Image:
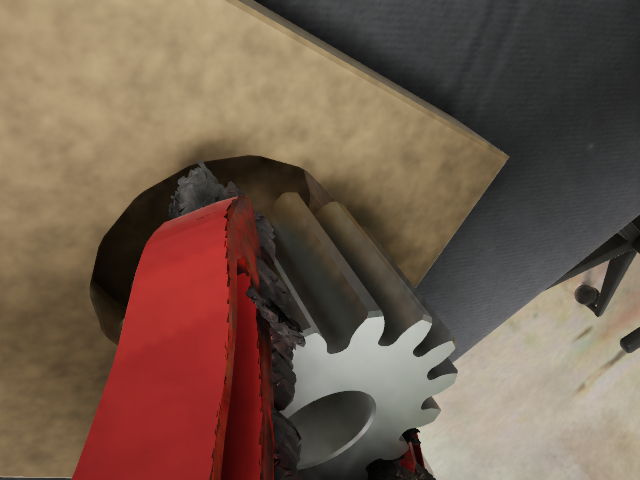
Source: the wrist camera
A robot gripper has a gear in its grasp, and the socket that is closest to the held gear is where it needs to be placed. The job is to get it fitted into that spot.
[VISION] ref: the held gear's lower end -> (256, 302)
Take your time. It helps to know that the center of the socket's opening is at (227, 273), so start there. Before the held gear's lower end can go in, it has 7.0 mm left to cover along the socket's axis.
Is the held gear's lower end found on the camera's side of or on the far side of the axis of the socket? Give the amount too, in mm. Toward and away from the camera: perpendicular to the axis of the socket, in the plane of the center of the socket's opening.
2.1 mm to the far side
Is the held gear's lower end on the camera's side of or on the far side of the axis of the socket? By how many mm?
2.1 mm to the far side
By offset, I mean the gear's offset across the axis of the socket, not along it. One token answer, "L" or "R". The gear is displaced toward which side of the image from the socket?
R
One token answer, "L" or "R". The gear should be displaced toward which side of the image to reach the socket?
L
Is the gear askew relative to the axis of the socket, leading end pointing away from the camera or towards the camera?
Towards
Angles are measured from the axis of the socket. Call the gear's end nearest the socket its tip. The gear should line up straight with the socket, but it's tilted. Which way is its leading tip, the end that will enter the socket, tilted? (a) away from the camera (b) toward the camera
b
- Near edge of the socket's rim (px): (172, 173)
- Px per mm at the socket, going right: 6.2
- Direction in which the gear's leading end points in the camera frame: [-0.42, -0.60, 0.68]
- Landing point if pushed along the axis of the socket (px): (241, 276)
